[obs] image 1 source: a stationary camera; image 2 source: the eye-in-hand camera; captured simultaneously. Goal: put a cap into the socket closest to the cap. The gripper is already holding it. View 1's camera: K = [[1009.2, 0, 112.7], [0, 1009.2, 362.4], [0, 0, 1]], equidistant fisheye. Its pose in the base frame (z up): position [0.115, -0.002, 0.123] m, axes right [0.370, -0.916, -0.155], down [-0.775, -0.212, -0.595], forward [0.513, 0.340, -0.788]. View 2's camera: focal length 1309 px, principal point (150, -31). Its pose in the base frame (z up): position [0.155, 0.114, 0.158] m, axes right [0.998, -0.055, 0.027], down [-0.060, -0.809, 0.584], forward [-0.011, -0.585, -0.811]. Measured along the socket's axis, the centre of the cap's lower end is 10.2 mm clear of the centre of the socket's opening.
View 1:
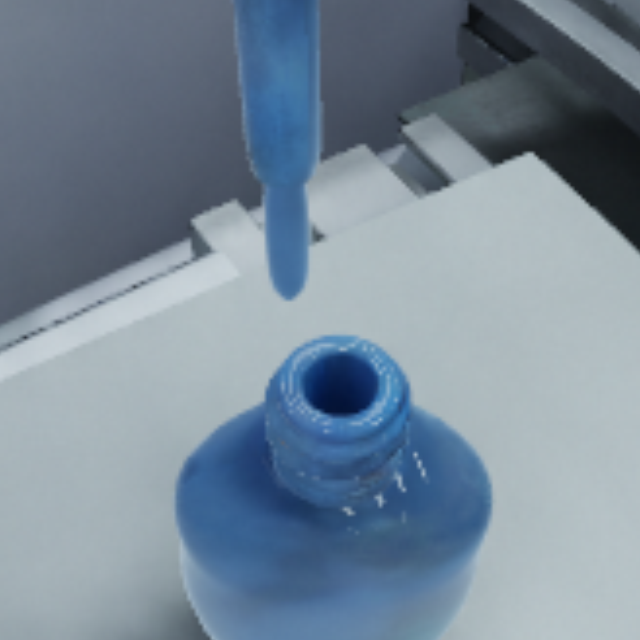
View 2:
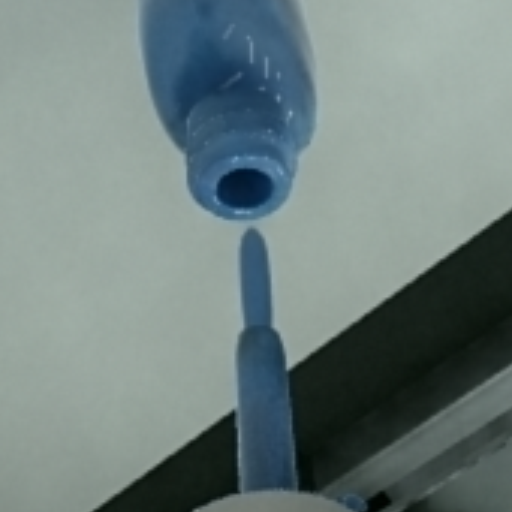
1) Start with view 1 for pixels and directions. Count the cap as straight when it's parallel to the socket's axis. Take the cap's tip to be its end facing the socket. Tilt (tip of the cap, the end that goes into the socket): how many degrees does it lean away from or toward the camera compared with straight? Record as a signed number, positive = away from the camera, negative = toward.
2°
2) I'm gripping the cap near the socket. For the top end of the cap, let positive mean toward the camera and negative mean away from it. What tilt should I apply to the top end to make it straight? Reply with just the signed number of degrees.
-2
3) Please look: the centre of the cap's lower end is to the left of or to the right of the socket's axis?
left
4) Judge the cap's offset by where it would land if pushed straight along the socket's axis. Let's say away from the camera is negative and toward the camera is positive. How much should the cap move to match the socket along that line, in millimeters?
+1.0 mm
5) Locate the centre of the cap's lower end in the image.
(289, 293)
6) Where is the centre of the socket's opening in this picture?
(340, 383)
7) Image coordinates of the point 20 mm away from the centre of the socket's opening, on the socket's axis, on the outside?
(345, 210)
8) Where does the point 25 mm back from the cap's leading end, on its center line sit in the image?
(277, 25)
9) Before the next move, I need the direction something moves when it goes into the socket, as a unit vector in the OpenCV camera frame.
[0.15, 0.60, 0.79]
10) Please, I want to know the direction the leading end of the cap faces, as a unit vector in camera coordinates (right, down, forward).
[0.16, 0.56, 0.81]
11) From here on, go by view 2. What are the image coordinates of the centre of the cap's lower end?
(251, 231)
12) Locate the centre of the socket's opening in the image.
(244, 189)
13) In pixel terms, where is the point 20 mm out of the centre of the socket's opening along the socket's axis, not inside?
(261, 334)
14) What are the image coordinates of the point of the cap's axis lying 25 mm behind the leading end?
(266, 446)
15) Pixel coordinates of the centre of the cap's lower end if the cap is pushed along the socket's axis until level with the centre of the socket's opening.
(243, 162)
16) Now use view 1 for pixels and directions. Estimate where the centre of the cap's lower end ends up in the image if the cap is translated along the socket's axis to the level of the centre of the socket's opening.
(291, 372)
